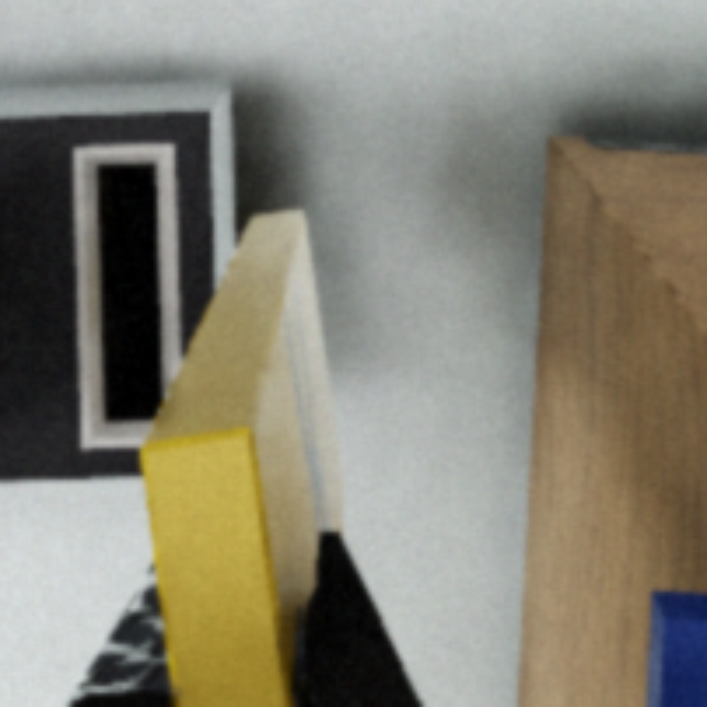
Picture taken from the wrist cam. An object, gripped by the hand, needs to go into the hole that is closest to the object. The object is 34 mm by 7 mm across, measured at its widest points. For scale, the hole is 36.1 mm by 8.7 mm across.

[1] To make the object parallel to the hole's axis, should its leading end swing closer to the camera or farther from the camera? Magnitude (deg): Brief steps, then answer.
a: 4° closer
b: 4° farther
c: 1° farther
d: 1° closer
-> If it were straight, the object would be seen about 18° from end-on
It's seen about 14° from end-on
Its tail end leans 18 - 14 = 4° closer to the camera, so its leading end points farther from the camera
Answer: a

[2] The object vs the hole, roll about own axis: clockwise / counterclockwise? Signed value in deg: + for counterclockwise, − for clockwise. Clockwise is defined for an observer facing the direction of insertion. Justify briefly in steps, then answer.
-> Across its leading end, its midline runs from (269, 352) to (323, 343)
Matched to the hole, that would run from (268, 348) to (324, 346)
So it's rolled about 7° counterclockwise
Answer: 7

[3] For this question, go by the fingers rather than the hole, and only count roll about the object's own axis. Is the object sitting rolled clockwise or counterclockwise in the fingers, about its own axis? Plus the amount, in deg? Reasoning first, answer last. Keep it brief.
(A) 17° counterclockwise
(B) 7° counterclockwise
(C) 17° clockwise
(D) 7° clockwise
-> Across its leading end, its midline runs from (269, 352) to (323, 343)
Square in the fingers, that would run from (268, 348) to (324, 346)
So it's rolled about 7° counterclockwise
Answer: B
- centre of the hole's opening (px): (128, 295)
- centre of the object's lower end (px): (296, 347)
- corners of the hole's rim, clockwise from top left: (86, 159), (162, 157), (170, 432), (93, 435)
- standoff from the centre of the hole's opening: 16.0 mm
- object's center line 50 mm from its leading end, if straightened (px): (272, 532)
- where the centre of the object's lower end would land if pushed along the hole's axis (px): (301, 309)
